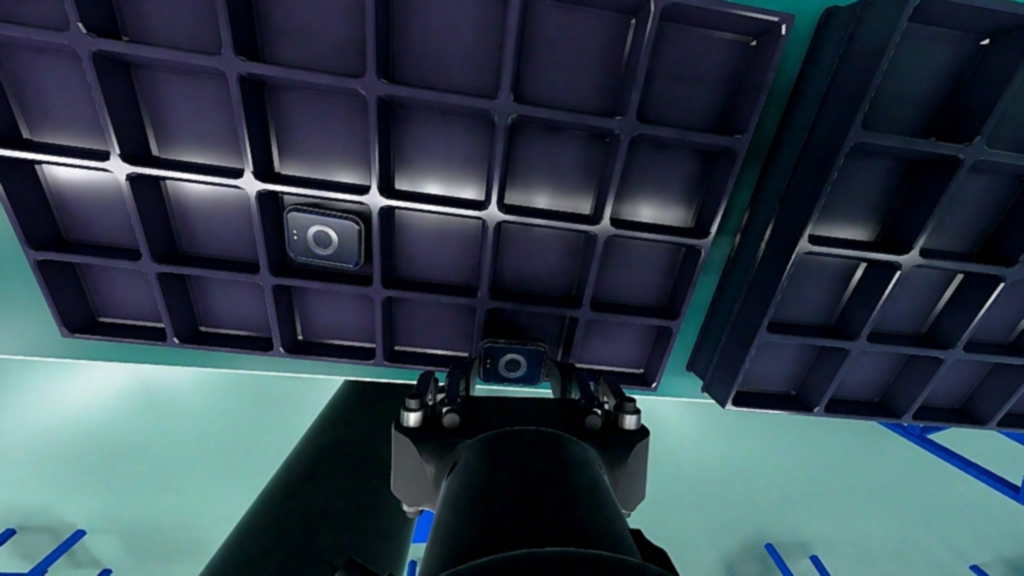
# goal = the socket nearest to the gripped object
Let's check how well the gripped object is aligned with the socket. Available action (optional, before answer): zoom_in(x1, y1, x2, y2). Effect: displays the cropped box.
zoom_in(430, 250, 630, 450)
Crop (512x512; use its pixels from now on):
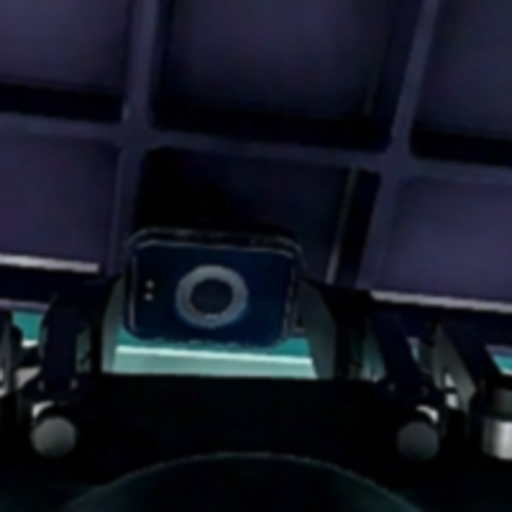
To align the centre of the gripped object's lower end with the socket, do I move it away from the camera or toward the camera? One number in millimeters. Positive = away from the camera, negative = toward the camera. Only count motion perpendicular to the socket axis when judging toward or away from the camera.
-9.0
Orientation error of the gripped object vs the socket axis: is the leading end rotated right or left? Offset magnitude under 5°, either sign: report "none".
none
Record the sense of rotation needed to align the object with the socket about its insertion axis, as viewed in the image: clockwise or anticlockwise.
clockwise
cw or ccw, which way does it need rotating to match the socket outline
cw
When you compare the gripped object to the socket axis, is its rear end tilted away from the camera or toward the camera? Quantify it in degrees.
0°
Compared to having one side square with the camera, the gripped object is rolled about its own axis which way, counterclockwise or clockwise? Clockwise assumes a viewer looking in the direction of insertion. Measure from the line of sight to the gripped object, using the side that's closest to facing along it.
clockwise
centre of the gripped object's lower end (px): [210, 275]
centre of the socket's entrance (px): [250, 244]
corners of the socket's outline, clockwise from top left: [142, 143], [385, 170], [346, 335], [123, 314]
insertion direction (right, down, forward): [-0.03, -0.37, 0.93]
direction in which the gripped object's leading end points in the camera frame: [-0.02, -0.37, 0.93]
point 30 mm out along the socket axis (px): [258, 308]
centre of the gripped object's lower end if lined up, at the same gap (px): [250, 245]
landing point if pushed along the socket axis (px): [210, 274]
